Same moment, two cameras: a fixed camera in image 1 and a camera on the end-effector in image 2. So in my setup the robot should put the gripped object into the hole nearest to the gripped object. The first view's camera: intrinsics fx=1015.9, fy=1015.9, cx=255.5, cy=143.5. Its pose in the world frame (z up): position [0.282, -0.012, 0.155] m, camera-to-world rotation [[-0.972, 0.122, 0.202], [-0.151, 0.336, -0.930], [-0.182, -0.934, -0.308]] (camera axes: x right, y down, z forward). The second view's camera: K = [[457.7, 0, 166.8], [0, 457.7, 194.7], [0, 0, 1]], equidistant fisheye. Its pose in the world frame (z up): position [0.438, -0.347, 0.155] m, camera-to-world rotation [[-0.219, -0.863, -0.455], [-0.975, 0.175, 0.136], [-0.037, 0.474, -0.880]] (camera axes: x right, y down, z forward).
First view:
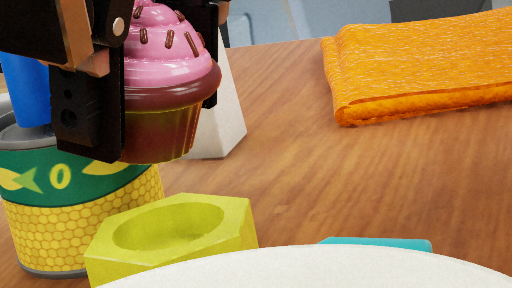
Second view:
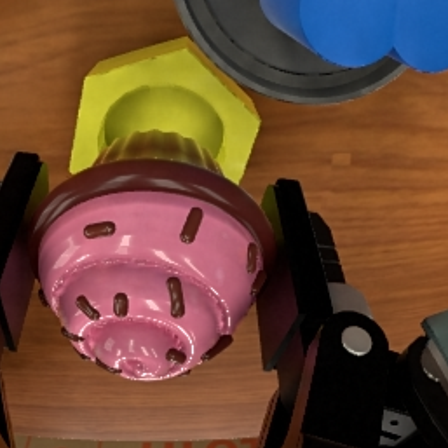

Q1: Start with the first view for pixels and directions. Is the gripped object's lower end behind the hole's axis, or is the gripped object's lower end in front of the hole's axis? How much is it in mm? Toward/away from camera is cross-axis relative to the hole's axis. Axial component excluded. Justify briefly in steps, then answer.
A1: The first view: leading end at (144, 146), hole at (168, 225)
The second view: leading end at (156, 183), hole at (161, 146)
Let g be the gap along the axis, d the offset away from the first view's camera, and s the offset to the right in the first view
s ≈ -1.8 mm
In the first view it looks 28.2 mm out along the axis: 0.93 g + 0.36 d = 28.2
In the second view it looks -0.1 mm across the axis (right is positive): 0.79 d + 0.62 s = -0.1
Solving: g = 29.8 mm, d = 1.3 mm
=> Behind, 1.3 mm

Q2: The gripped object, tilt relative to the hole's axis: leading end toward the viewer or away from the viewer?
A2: Away
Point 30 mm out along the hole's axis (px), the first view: (149, 145)
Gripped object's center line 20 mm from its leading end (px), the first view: (143, 91)
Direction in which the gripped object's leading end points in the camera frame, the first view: [-0.03, 0.92, 0.38]
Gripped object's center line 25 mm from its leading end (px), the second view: (151, 260)
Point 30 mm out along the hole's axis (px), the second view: (156, 191)
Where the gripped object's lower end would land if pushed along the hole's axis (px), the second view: (162, 139)
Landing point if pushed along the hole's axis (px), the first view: (162, 225)

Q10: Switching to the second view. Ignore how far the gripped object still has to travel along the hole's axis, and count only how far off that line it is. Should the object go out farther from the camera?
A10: Yes

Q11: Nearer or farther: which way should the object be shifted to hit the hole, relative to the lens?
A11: Farther
